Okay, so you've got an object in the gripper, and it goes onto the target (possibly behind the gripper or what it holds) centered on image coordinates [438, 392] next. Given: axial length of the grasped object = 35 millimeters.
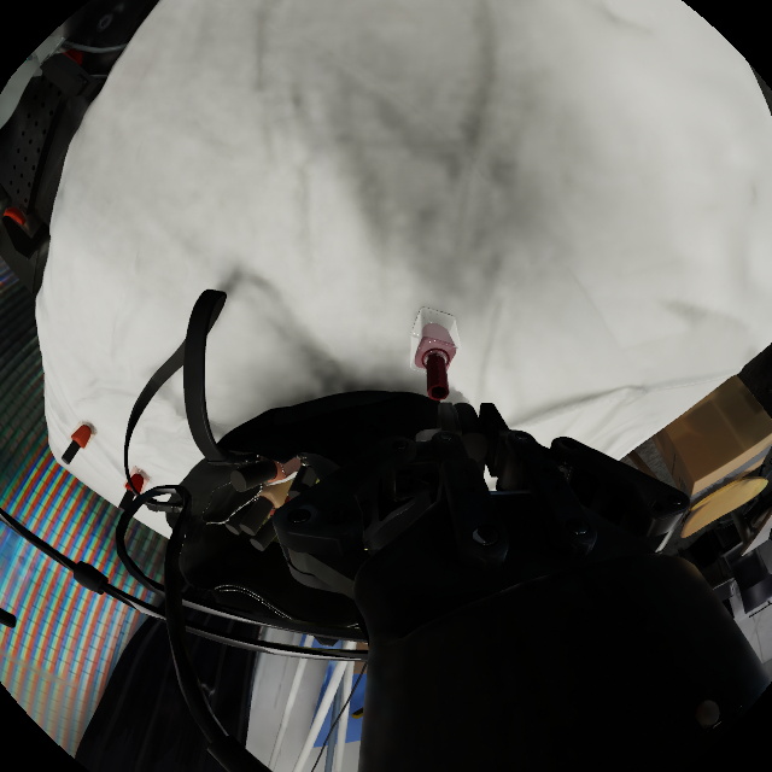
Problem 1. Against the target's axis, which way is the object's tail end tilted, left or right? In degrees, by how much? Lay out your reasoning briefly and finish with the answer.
Leading end at (461, 416)
30 mm back along its center line: (470, 443)
If it were straight, that would be at (466, 459)
The difference has a component of 4.8 px right
At about 2.08 px/mm, that's 4.8 / 2.08 = 2.3 mm
Its tail end leans asin(2.3 / 30) = 4° that way, so its leading end points left
=> 4° right
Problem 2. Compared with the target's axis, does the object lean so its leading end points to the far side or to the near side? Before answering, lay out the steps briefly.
Leading end at (461, 416)
30 mm back along its center line: (470, 443)
If it were straight, that would be at (466, 459)
The difference has a component of 13.0 px to the near side
At about 1.28 px/mm, that's 13.0 / 1.28 = 10.2 mm
Its tail end leans asin(10.2 / 30) = 20° that way, so its leading end points to the far side
=> far side
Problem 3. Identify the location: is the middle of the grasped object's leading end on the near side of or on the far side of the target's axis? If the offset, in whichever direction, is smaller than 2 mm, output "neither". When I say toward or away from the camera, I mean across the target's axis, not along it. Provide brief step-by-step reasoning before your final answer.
Leading end at (461, 416), target at (438, 392)
Gap along the axis ≈ 14.4 mm
Pushed straight on, it lands at (458, 398)
Its miss has a component of 8.0 px to the far side
Scale that way ≈ 1.29 px/mm
Offset = 8.0 / 1.29 = 6.2 mm
=> far side
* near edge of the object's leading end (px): (459, 402)
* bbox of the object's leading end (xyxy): [445, 402, 476, 429]
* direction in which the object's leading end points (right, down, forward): [0.06, -0.34, 0.94]
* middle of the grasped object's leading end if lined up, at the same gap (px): (439, 410)
